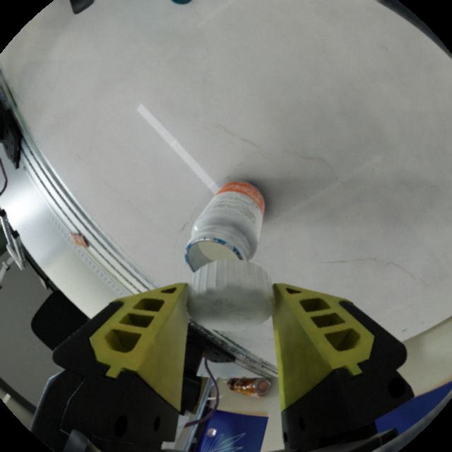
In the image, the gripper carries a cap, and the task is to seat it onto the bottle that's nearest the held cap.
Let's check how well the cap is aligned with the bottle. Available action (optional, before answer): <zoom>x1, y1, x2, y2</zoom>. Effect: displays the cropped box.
<zoom>120, 200, 290, 370</zoom>
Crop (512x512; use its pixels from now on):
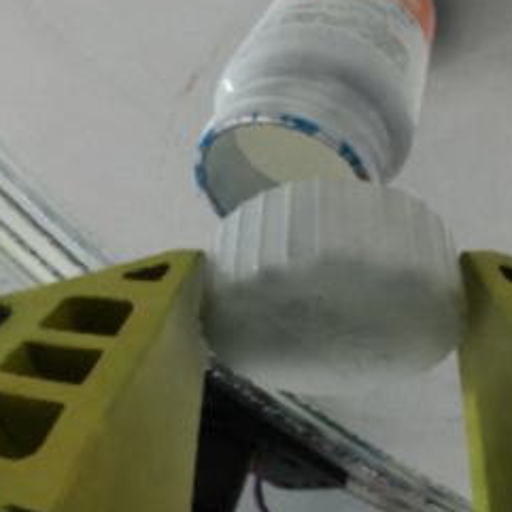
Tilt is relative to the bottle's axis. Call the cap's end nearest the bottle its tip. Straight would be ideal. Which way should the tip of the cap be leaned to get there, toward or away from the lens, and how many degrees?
Toward the lens, 4°
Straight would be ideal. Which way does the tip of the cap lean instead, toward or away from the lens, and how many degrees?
Away from the lens, 4°
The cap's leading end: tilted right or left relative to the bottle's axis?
Left
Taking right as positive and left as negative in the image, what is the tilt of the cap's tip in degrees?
-14°
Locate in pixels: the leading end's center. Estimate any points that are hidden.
(332, 265)
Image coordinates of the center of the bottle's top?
(281, 192)
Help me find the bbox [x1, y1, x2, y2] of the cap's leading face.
[208, 176, 454, 330]
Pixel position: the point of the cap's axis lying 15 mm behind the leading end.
(334, 340)
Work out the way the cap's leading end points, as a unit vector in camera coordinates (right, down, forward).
[0.00, -0.55, 0.84]
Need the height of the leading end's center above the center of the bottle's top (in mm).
12.2 mm
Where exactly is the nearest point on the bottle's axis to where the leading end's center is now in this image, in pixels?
(260, 240)
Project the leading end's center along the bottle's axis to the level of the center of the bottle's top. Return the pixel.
(347, 216)
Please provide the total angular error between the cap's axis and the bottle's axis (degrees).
15°
